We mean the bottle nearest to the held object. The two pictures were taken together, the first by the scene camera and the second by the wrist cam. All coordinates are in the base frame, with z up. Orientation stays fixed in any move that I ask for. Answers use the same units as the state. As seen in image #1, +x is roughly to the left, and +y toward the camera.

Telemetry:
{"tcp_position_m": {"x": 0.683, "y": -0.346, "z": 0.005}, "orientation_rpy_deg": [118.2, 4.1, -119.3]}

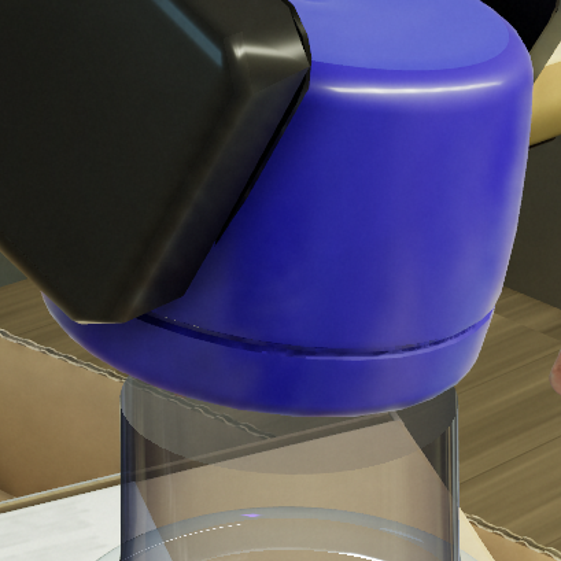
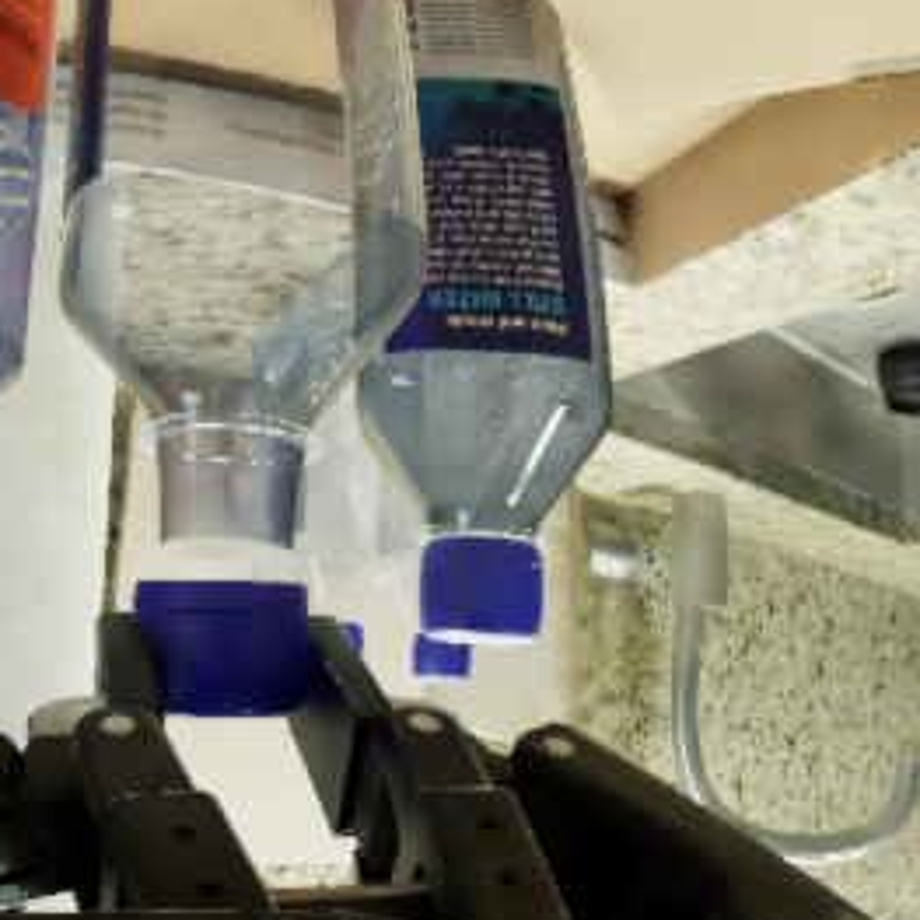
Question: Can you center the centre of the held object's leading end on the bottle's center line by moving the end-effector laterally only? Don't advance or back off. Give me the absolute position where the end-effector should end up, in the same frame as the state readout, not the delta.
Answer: {"x": 0.681, "y": -0.346, "z": 0.005}
